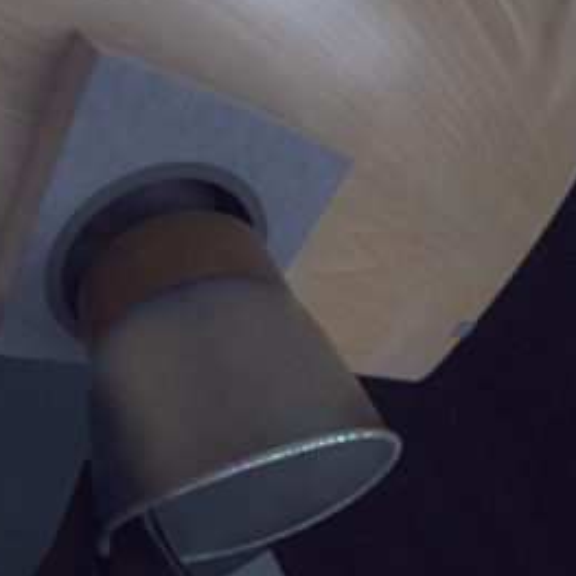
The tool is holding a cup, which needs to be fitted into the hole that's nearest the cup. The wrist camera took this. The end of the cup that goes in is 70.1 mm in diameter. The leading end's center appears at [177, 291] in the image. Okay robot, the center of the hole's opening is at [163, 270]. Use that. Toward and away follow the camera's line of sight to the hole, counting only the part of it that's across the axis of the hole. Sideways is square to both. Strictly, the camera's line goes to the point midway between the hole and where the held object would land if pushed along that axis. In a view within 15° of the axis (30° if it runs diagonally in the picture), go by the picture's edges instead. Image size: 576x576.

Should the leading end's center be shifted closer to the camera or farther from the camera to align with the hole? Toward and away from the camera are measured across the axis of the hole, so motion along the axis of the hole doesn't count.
Closer
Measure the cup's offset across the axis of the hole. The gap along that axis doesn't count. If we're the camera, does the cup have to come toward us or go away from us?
toward us
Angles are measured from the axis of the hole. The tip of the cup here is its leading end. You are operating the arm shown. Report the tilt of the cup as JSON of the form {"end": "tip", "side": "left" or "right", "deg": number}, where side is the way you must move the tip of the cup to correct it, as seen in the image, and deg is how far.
{"end": "tip", "side": "left", "deg": 7}
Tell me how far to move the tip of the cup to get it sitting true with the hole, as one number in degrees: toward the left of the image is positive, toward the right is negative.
7°
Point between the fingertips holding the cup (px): [110, 463]
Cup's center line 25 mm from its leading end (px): [196, 346]
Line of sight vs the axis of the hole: 44°
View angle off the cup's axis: 47°
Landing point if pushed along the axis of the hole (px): [170, 279]
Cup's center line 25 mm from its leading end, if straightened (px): [205, 342]
